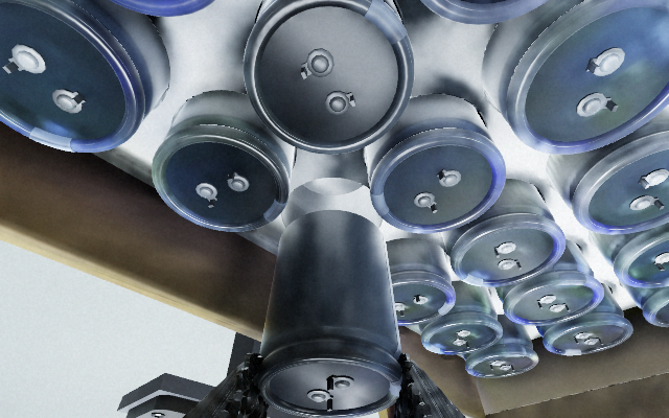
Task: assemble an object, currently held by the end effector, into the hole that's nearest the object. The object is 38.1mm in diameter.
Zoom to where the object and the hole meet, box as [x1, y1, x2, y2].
[150, 28, 540, 418]
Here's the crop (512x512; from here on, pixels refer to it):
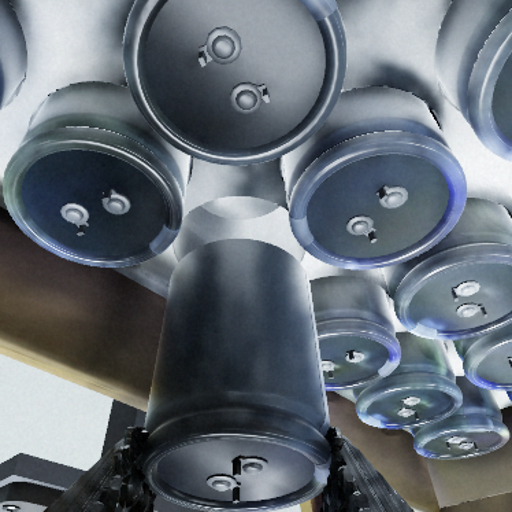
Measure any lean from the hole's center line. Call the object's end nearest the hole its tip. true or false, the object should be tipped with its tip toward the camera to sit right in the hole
true
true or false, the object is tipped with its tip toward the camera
false
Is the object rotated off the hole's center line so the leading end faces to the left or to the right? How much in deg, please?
0°
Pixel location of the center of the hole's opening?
[239, 248]
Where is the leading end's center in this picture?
[239, 287]
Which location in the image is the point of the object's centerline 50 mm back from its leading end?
[236, 479]
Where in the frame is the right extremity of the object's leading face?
[308, 288]
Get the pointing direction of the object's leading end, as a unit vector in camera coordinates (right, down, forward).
[0.01, -0.65, 0.76]
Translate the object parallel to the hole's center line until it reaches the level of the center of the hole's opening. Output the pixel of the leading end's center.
[240, 248]
